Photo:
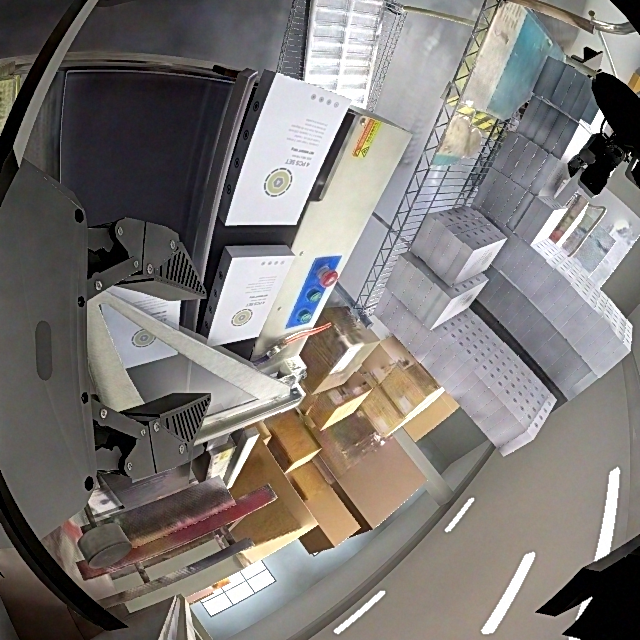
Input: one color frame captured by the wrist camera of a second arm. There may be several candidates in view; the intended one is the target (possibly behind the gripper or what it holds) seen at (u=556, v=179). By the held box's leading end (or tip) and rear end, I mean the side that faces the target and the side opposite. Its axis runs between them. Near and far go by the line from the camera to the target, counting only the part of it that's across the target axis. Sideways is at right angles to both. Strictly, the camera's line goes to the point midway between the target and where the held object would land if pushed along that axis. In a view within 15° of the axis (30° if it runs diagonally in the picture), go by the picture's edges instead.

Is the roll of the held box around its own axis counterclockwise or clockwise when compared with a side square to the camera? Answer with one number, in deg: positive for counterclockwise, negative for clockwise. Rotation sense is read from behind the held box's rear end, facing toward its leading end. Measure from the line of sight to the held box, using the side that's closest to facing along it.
-2

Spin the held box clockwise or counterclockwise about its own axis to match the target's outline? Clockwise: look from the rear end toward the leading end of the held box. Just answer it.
Counterclockwise

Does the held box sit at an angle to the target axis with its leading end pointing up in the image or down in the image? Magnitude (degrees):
Up, 7°

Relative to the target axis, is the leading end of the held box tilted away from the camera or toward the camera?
Toward

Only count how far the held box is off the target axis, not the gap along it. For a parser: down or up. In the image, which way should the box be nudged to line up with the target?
down

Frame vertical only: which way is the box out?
Toward the top
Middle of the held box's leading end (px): (567, 182)
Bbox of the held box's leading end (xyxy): [554, 165, 582, 198]
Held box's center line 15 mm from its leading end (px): (571, 186)
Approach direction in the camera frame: [-0.56, -0.71, 0.44]

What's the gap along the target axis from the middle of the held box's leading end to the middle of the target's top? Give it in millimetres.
Unclear from this far: probably 3 to 100 mm. A closer look would help.
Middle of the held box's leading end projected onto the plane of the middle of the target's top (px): (558, 176)
